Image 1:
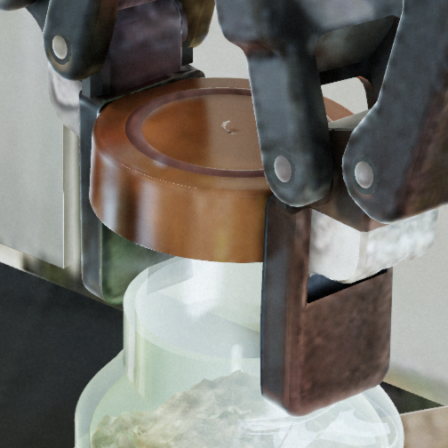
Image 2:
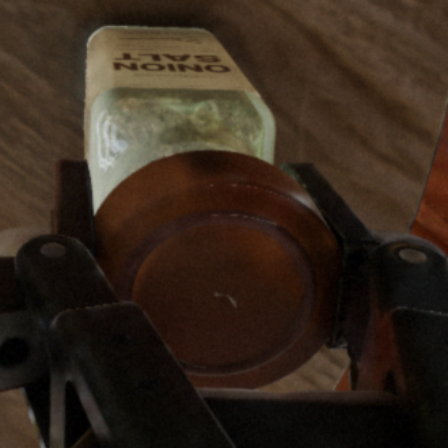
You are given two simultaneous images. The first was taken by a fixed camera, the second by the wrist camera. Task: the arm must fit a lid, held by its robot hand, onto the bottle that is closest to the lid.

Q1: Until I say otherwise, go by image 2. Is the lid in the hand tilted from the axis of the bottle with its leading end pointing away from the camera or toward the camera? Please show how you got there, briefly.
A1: If it were straight, the lid would be seen about 30° from end-on
It's seen about 34° from end-on
Its rear end leans 34 - 30 = 4° away from the camera, so its leading end points toward the camera
So: toward
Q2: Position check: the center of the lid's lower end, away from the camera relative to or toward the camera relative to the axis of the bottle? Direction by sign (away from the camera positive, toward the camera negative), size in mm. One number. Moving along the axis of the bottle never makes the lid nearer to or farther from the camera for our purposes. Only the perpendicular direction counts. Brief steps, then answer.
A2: Image 2: leading end at [204, 258], bottle at [191, 225]
Image 1: leading end at [229, 200], bottle at [241, 303]
Let g be the gap along the axis, d the offset away from image 2's camera, and s the offset to the right in image 2
s ≈ 0.4 mm
In image 2 it looks 6.3 mm out along the axis: 0.47 g + 0.88 d = 6.3
In image 1 it looks 16.3 mm out along the axis: 0.86 g + 0.43 d + 0.26 s = 16.3
Solving: g = 20.8 mm, d = -4.0 mm
So: -4.0
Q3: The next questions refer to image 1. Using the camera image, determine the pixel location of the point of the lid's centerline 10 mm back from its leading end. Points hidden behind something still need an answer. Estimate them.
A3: [232, 143]
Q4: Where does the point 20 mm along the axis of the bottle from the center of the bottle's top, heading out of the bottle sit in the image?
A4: [243, 195]
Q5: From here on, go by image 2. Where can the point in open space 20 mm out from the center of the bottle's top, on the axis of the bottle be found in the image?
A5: [206, 273]
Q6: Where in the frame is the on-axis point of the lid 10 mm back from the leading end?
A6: [214, 289]
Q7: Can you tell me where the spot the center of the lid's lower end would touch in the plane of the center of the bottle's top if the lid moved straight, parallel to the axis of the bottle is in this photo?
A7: [188, 210]
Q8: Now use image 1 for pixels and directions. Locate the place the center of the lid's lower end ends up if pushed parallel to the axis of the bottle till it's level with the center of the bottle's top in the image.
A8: [227, 312]
